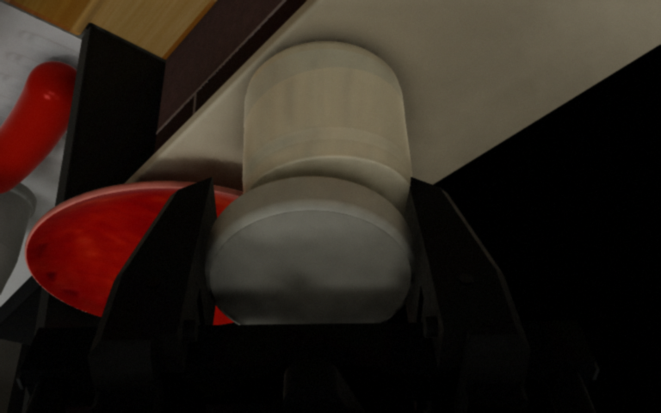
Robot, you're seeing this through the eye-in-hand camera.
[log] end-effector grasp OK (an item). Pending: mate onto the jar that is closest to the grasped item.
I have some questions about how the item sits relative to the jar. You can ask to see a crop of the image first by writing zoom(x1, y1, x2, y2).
zoom(170, 63, 520, 413)
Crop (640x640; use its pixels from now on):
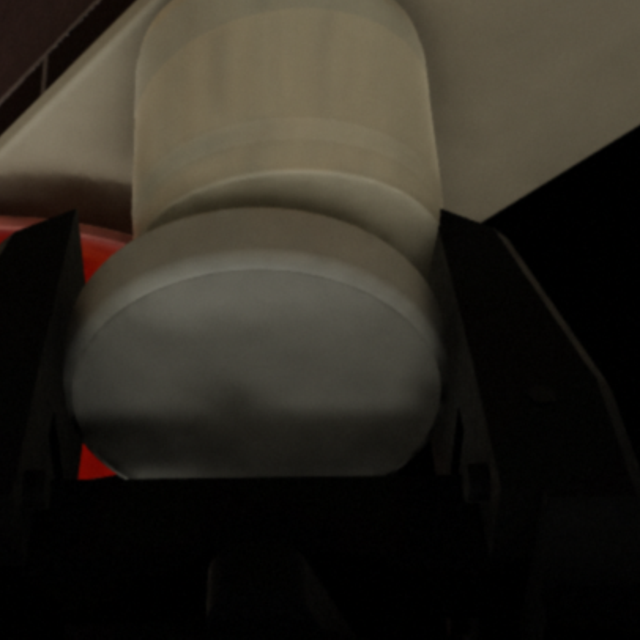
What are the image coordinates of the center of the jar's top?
(290, 267)
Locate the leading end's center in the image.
(256, 346)
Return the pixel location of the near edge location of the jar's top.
(288, 171)
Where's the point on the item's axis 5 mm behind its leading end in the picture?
(257, 377)
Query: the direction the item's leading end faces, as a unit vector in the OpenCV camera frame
[-0.03, -0.68, 0.73]
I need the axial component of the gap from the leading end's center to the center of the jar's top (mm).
10.9 mm
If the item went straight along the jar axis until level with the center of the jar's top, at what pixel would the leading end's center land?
(254, 271)
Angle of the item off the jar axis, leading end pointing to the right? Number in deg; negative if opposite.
0
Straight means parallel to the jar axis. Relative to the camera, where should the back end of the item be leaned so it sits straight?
Away from the camera
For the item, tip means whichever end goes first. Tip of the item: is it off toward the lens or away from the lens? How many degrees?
Away from the lens, 14°
